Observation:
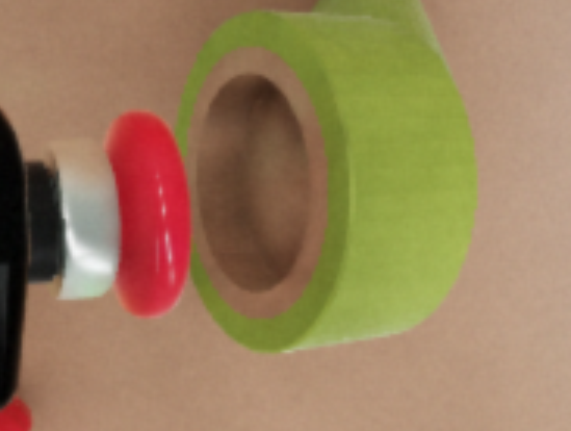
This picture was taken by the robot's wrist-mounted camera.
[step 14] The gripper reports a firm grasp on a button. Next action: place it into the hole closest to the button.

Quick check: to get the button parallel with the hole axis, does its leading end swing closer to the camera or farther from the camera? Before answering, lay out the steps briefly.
If it were straight, the button would be seen about 64° from end-on
It's seen about 72° from end-on
Its rear end leans 72 - 64 = 8° farther from the camera, so its leading end points closer to the camera
Final answer: Farther

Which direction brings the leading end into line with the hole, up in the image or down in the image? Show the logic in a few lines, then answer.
Leading end at (165, 212), hole at (247, 183)
Gap along the axis ≈ 17.1 mm
Pushed straight in, it lands at (241, 207)
Its miss has a component of 24.3 px down in the image
Scale that way ≈ 5.0 px/mm
Offset = 24.3 / 5.0 = 4.9 mm
Final answer: Up

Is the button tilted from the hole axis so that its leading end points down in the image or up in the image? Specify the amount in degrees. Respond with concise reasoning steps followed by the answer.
Leading end at (165, 212)
20 mm back along its center line: (64, 219)
If it were straight, that would be at (68, 218)
The difference has a component of 0.9 px down in the image
At about 5.35 px/mm, that's 0.9 / 5.35 = 0.2 mm
Its rear end leans asin(0.2 / 20) = 1° that way, so its leading end points up in the image
Final answer: 1° up

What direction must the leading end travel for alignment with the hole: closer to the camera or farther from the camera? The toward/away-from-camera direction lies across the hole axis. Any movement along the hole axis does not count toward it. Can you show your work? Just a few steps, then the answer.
Leading end at (165, 212), hole at (247, 183)
Gap along the axis ≈ 17.1 mm
Pushed straight in, it lands at (241, 207)
Its miss has a component of 7.8 px farther from the camera
Scale that way ≈ 2.55 px/mm
Offset = 7.8 / 2.55 = 3.1 mm
Final answer: Closer

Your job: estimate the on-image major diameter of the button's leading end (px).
194

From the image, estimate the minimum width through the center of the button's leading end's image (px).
60

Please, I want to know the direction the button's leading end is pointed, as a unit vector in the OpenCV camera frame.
[0.97, -0.06, 0.22]

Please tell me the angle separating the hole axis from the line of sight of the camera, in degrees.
59

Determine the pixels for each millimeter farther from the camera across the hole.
2.6

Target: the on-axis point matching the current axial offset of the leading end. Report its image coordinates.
(171, 186)
